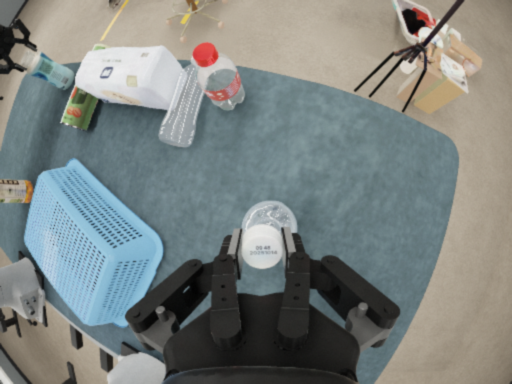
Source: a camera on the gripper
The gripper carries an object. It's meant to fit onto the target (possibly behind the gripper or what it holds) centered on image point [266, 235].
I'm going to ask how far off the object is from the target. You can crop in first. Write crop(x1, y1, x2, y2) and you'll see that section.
crop(200, 210, 300, 310)
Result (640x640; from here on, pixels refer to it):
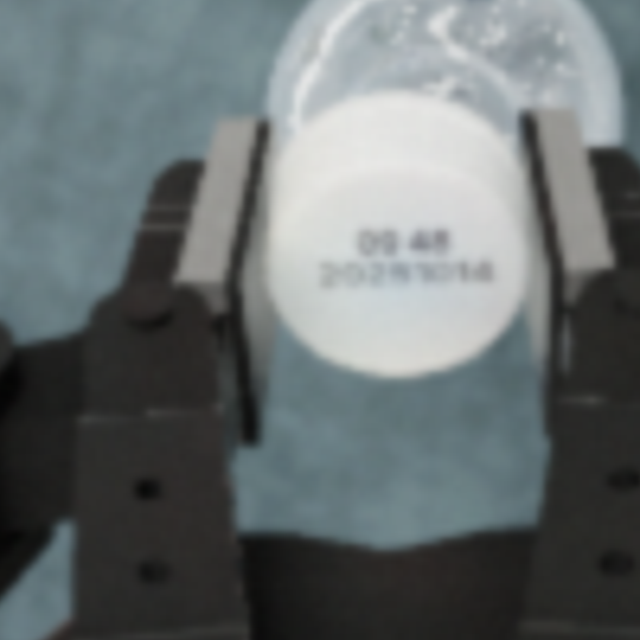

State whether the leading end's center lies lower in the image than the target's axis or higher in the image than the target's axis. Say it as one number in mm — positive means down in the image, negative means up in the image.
0.2

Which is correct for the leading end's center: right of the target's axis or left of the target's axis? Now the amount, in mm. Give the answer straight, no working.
Left, 0.5 mm

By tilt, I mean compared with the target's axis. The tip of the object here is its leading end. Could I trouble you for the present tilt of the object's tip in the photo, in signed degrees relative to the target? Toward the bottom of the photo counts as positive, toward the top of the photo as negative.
-21°

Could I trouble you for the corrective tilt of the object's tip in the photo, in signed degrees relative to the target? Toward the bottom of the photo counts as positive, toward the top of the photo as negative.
+21°
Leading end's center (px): (398, 205)
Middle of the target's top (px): (424, 160)
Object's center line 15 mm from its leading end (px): (397, 278)
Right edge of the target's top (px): (514, 160)
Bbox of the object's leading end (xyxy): [268, 91, 527, 310]
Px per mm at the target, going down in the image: 7.0
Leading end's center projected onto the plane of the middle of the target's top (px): (420, 161)
